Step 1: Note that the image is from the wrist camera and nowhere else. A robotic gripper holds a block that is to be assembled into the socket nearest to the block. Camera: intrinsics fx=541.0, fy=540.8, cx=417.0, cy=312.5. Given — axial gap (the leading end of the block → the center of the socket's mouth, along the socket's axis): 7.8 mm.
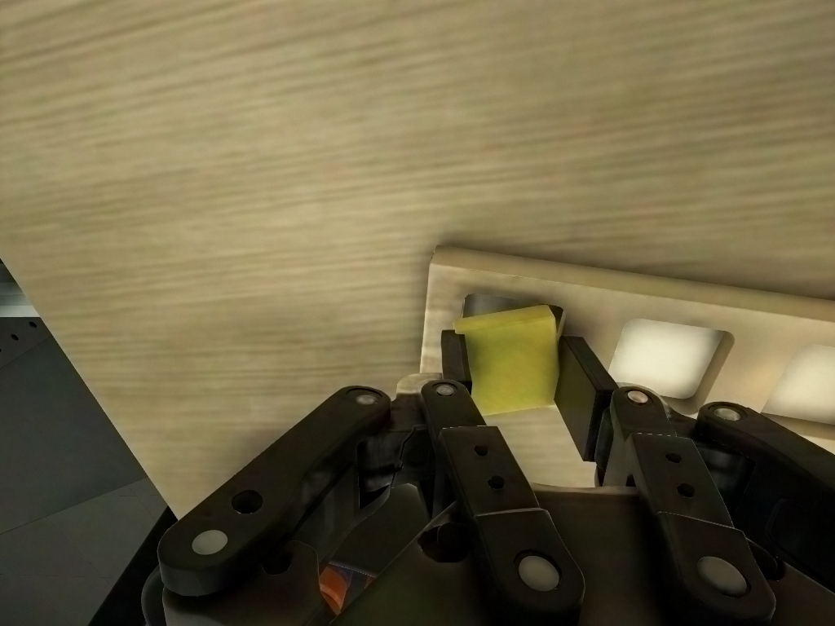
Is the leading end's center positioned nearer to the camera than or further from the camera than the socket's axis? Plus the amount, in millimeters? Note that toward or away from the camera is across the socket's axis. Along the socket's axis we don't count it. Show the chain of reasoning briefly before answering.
Leading end at (505, 354), socket at (507, 343)
Gap along the axis ≈ 7.8 mm
Pushed straight in, it lands at (506, 340)
Its miss has a component of 3.8 px nearer to the camera
Scale that way ≈ 2.36 px/mm
Offset = 3.8 / 2.36 = 1.6 mm
Answer: 1.6 mm nearer

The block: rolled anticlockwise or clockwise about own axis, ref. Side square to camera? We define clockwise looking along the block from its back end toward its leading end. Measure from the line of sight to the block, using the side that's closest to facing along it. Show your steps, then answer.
Across its leading end, its midline runs from (459, 361) to (552, 346)
Square to the camera, that would run from (461, 367) to (550, 340)
So it's rolled about 9° clockwise
Answer: Clockwise

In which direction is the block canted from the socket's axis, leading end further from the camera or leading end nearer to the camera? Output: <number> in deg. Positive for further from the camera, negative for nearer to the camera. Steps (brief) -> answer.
Leading end at (505, 354)
10 mm back along its center line: (510, 368)
If it were straight, that would be at (503, 373)
The difference has a component of 5.0 px nearer to the camera
At about 2.48 px/mm, that's 5.0 / 2.48 = 2.0 mm
Its back end leans asin(2.0 / 10) = 12° that way, so its leading end points further from the camera
Answer: 12

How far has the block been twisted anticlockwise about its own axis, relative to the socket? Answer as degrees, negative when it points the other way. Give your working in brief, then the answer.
Across its leading end, its midline runs from (459, 361) to (552, 346)
Matched to the socket, that would run from (459, 350) to (551, 357)
So it's rolled about 15° anticlockwise
Answer: 15

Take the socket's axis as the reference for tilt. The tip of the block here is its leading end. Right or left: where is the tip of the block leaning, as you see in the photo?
left

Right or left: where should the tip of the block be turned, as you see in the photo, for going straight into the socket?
right

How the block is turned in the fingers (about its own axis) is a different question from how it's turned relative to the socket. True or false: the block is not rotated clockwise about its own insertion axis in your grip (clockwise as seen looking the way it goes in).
True

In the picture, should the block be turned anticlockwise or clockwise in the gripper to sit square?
clockwise

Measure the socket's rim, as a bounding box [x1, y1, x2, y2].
[453, 291, 569, 391]

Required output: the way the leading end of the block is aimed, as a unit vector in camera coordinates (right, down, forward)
[0.00, -0.38, 0.92]

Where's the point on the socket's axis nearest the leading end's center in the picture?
(505, 358)

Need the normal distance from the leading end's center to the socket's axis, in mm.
1.6

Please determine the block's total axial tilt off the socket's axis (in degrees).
16
